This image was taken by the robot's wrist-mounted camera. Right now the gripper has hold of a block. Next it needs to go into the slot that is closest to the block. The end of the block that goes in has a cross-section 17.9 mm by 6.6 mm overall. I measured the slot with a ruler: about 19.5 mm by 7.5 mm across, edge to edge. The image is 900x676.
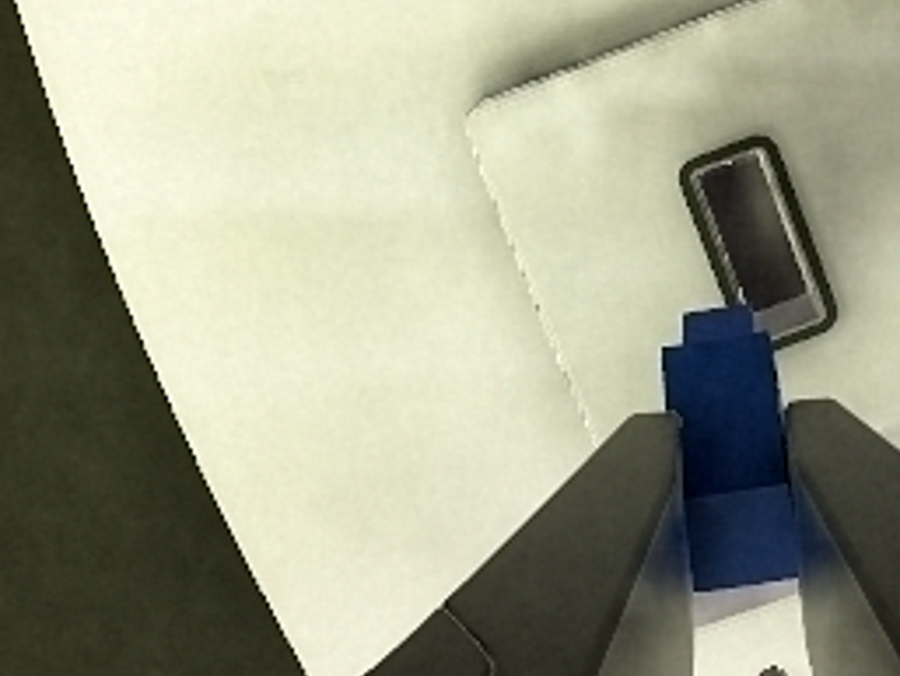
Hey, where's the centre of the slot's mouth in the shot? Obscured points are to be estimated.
(759, 247)
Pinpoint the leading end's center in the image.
(732, 388)
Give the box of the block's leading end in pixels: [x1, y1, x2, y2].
[683, 302, 779, 469]
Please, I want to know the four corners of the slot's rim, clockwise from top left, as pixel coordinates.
(694, 175), (761, 150), (823, 316), (758, 341)
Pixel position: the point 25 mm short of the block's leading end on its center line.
(739, 535)
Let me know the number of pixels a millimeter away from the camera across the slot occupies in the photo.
9.1
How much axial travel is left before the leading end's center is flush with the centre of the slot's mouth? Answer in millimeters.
Can't tell exactly when looking along the axis: probably 10 to 24 mm. A side view would settle it.
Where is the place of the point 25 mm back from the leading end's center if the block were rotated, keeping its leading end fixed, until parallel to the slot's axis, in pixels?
(754, 488)
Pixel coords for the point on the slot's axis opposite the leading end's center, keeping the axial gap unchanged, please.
(771, 274)
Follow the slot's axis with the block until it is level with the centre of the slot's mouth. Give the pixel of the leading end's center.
(724, 351)
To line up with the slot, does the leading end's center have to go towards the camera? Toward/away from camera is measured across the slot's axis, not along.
Yes
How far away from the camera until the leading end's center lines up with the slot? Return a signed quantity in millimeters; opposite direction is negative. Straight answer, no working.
-9.9
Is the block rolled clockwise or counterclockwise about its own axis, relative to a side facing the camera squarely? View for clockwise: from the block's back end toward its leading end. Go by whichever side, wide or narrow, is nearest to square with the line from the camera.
Counterclockwise
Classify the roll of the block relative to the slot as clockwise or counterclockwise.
Clockwise
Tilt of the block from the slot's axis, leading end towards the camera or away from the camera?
Towards
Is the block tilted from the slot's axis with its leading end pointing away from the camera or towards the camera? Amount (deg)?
Towards, 9°
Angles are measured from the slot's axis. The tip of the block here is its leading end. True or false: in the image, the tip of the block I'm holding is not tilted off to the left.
True
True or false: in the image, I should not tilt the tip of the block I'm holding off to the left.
False
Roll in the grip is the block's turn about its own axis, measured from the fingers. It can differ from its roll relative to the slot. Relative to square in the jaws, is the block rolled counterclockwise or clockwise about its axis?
Counterclockwise
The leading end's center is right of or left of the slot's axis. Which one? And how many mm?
Left, 6.9 mm
